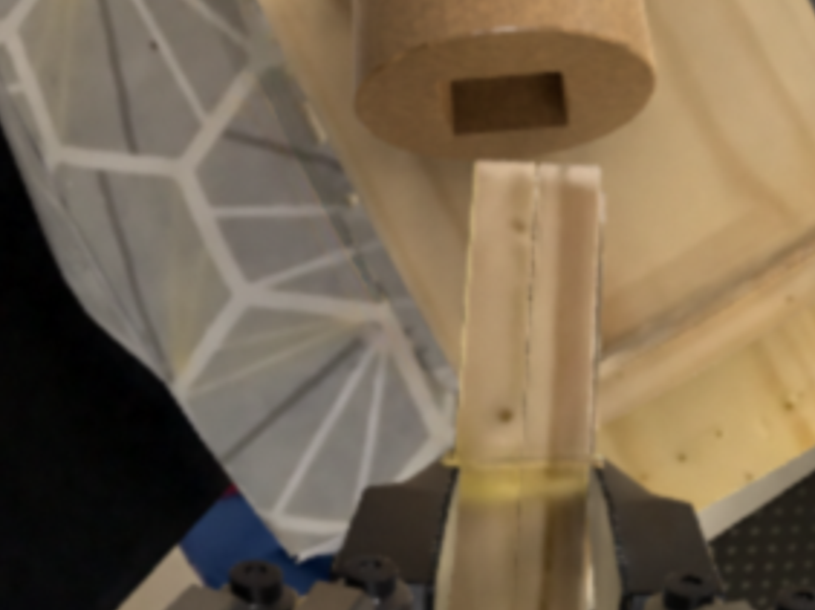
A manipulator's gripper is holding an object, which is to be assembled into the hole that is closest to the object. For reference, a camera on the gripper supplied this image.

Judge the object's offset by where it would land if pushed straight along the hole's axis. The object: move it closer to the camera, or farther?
Farther
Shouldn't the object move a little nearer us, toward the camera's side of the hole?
No
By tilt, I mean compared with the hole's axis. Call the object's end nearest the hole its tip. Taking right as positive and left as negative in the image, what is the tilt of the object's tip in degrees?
8°
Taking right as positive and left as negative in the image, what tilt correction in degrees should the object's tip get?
-8°
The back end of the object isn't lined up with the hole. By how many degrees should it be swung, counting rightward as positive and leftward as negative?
+8°
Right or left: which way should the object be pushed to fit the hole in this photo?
It should be pushed to the left.
